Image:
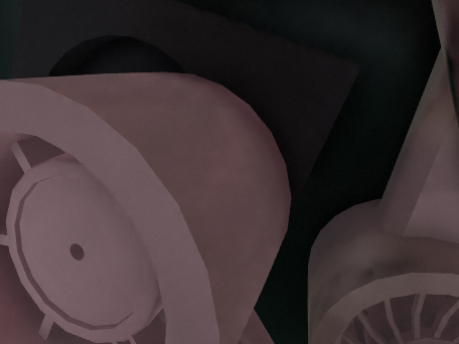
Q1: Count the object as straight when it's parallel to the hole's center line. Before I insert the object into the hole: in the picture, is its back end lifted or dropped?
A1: Lifted
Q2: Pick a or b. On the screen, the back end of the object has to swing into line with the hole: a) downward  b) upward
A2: a
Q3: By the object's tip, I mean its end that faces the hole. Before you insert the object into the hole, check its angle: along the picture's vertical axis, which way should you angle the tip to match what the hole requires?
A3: Up
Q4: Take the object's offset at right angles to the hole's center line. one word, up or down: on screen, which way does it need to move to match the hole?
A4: up
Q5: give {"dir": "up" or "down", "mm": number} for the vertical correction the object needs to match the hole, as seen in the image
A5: {"dir": "up", "mm": 7}
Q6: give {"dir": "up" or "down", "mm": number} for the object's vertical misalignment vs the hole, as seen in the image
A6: {"dir": "down", "mm": 7}
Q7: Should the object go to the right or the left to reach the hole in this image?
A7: The left
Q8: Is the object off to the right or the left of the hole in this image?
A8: The right
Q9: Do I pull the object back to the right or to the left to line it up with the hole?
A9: left
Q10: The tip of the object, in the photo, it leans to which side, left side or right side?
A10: right
